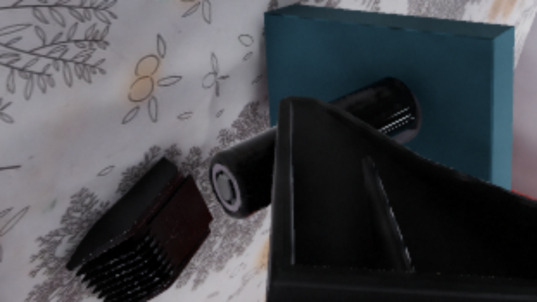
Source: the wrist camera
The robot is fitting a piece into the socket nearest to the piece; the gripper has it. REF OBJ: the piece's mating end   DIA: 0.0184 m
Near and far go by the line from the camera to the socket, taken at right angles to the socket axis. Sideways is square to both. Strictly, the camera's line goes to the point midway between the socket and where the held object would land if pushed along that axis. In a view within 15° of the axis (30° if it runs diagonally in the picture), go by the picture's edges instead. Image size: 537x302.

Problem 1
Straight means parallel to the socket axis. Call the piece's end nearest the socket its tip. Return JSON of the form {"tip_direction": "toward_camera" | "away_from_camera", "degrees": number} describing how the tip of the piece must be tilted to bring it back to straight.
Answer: {"tip_direction": "away_from_camera", "degrees": 13}
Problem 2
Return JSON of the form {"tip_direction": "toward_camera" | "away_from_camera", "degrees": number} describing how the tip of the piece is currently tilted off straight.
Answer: {"tip_direction": "toward_camera", "degrees": 13}
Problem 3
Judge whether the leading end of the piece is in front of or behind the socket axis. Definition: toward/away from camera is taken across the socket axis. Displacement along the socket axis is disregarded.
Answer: In front
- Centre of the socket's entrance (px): (391, 111)
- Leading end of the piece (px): (397, 102)
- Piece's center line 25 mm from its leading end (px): (342, 129)
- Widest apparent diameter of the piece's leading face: 57 px
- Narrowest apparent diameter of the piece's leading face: 37 px
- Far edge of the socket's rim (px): (371, 124)
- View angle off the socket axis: 35°
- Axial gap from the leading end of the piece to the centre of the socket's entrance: 4 mm
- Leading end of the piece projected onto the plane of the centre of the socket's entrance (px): (402, 98)
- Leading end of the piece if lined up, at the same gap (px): (385, 114)
